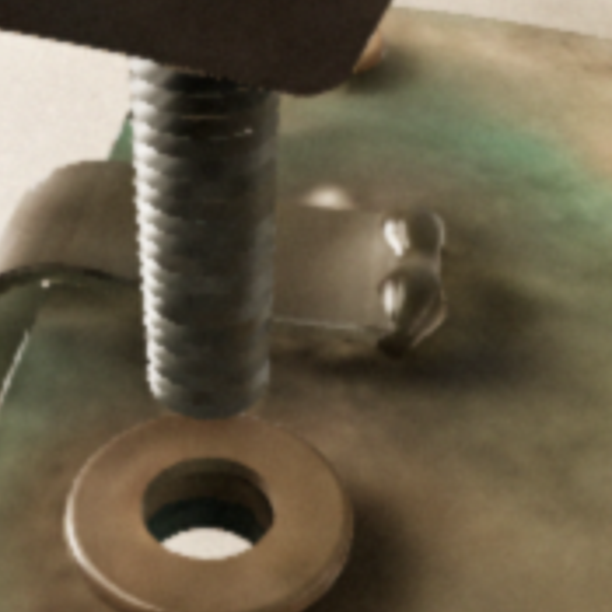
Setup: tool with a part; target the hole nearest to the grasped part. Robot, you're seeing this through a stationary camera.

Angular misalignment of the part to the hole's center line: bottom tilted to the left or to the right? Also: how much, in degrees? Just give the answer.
1° right
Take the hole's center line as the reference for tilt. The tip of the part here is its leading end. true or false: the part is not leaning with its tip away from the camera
false
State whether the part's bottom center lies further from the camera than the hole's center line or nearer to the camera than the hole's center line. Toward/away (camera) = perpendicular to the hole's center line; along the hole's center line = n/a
Further
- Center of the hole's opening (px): [208, 506]
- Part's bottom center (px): [209, 381]
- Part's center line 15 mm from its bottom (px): [207, 232]
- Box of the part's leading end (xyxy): [150, 339, 268, 426]
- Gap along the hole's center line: 11 mm
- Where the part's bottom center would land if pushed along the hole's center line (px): [209, 482]
